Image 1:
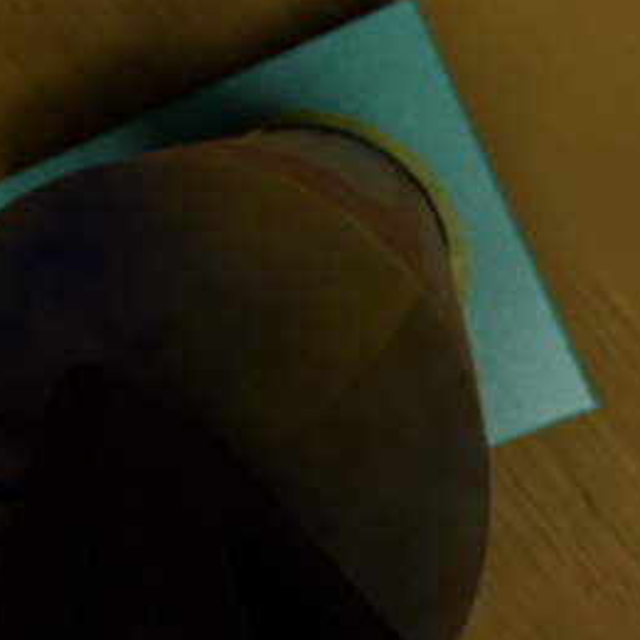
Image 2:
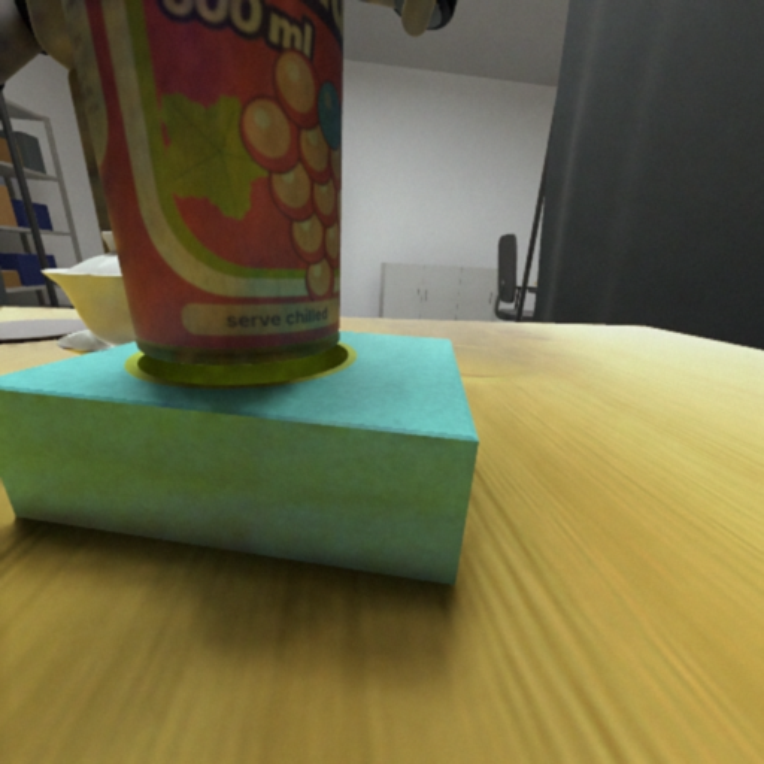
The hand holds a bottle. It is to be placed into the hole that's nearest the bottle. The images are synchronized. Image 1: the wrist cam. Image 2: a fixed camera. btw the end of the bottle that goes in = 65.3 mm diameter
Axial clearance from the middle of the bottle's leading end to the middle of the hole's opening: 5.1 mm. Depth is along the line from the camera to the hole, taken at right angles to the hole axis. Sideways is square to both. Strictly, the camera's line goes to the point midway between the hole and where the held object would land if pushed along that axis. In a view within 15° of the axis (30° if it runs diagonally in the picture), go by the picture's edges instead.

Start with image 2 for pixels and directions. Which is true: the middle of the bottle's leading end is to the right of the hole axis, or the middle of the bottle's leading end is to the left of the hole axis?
left
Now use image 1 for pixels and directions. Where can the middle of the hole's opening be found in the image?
(301, 271)
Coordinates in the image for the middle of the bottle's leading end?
(303, 271)
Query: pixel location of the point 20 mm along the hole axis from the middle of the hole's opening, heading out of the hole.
(292, 287)
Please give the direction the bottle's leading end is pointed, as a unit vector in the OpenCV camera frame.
[0.18, 0.03, 0.98]
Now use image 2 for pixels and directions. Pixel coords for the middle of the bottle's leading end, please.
(248, 338)
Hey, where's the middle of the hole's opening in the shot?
(253, 352)
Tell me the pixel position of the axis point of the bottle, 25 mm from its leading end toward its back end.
(241, 264)
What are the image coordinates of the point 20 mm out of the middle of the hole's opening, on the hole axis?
(248, 296)
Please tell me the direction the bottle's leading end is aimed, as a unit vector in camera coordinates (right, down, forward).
[-0.05, 0.94, 0.35]
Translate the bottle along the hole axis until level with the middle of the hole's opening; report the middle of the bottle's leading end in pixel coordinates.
(249, 352)
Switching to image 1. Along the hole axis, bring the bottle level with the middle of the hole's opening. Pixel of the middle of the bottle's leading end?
(305, 267)
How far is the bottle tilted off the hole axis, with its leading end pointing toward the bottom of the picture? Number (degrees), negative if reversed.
0.9
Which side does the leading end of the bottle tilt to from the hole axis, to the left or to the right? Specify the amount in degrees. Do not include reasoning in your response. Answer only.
0.4 degrees right
